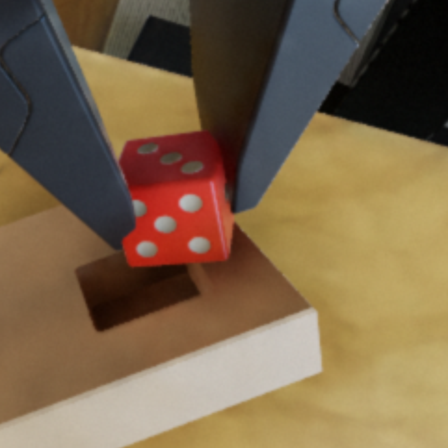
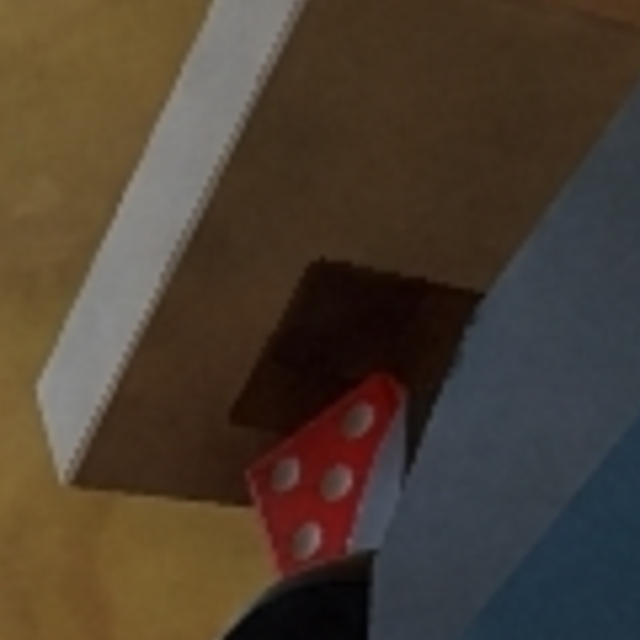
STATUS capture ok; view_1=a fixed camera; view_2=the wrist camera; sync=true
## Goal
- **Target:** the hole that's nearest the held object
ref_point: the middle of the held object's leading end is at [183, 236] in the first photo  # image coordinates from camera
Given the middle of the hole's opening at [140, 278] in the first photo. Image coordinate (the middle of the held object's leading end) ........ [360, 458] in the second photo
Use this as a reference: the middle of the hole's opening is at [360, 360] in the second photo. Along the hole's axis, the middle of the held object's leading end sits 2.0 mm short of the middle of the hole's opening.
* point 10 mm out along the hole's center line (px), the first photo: [125, 225]
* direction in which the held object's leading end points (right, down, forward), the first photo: [0.25, 0.76, 0.59]
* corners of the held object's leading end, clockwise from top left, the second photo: [236, 472], [380, 365], [480, 443], [341, 543]
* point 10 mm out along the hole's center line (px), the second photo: [394, 446]
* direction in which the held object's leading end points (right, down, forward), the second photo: [-0.24, -0.74, 0.63]
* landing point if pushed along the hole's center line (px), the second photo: [354, 441]
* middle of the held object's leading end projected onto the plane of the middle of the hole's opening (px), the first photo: [185, 246]
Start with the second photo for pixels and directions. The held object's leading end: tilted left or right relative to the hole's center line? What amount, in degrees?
2° right
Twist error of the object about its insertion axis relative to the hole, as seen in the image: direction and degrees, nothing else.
clockwise 26°
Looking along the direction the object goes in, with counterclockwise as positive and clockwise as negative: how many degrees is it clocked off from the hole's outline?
-26°
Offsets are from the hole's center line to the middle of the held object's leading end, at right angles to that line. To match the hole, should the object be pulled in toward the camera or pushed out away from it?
Pulled in
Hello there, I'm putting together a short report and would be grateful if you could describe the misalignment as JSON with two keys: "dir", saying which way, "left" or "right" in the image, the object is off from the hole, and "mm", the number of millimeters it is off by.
{"dir": "left", "mm": 3}
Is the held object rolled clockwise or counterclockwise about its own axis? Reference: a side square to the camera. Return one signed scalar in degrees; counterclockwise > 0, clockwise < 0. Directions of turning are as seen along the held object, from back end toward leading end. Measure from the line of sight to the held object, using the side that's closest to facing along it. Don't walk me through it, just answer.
26
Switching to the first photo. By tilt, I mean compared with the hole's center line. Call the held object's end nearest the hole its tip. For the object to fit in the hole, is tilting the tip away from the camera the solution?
No
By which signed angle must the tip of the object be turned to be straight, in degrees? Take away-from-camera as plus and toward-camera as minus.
-2°
